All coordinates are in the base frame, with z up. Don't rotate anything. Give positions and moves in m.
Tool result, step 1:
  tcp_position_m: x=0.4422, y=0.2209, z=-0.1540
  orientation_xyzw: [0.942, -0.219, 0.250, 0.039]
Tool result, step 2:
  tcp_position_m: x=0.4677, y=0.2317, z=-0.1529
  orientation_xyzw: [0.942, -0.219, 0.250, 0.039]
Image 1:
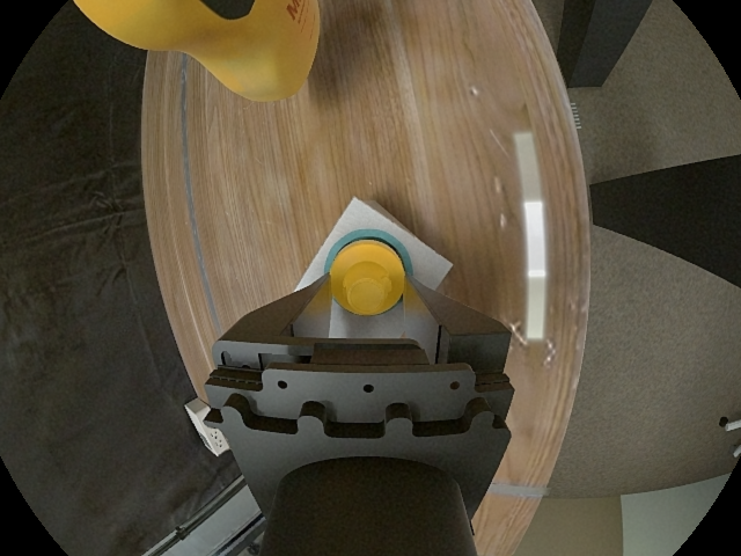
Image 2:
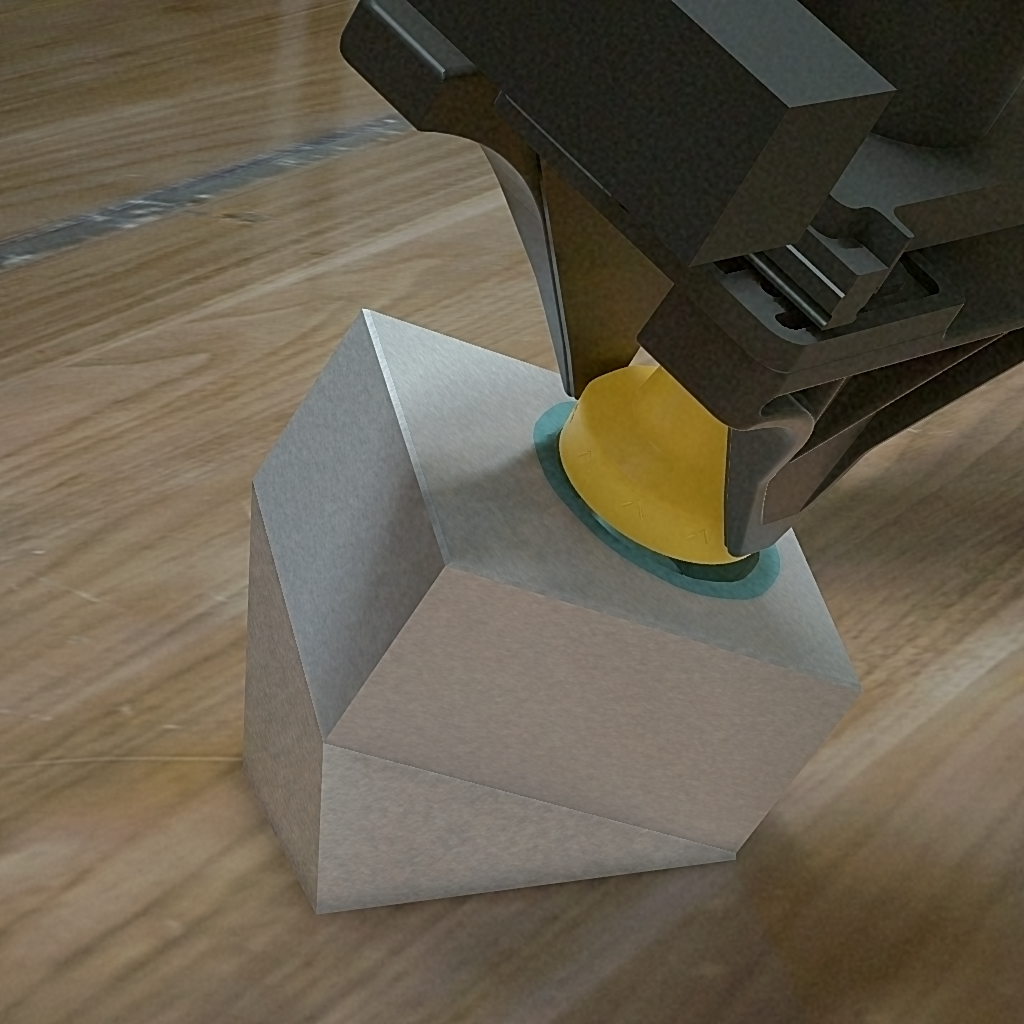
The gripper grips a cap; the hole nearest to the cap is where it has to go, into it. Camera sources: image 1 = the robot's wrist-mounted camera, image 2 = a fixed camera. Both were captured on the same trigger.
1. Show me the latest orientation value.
[0.942, -0.219, 0.250, 0.039]

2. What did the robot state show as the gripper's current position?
x=0.4677, y=0.2317, z=-0.1529
